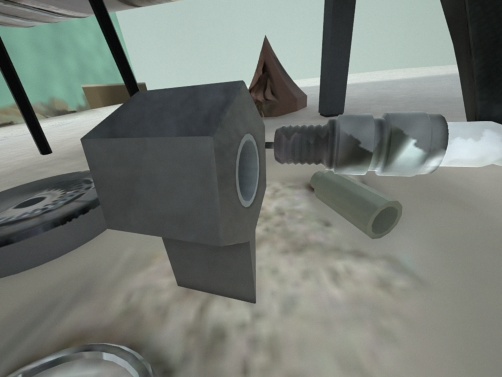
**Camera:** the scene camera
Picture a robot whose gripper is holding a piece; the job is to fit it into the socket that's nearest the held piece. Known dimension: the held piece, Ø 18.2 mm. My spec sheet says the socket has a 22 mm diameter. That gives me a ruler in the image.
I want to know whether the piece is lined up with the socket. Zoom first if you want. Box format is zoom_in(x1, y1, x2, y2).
zoom_in(190, 0, 490, 300)
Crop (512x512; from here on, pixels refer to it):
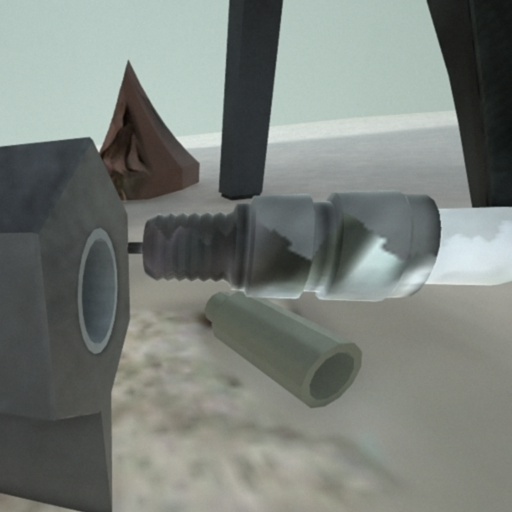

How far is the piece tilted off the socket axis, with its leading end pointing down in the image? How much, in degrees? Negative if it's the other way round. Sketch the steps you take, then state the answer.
Leading end at (126, 248)
50 mm back along its center line: (421, 247)
If it were straight, that would be at (421, 246)
The difference has a component of 1.3 px down in the image
At about 6.26 px/mm, that's 1.3 / 6.26 = 0.2 mm
Its tail end leans asin(0.2 / 50) = 0° that way
Answer: 0
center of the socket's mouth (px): (100, 291)
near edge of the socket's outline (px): (81, 295)
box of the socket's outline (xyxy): [81, 238, 115, 344]
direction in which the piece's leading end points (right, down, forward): [-0.95, -0.06, 0.30]
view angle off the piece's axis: 76 degrees
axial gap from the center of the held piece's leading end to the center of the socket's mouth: 5.1 mm
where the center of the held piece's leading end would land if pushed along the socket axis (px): (102, 248)
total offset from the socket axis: 9.2 mm
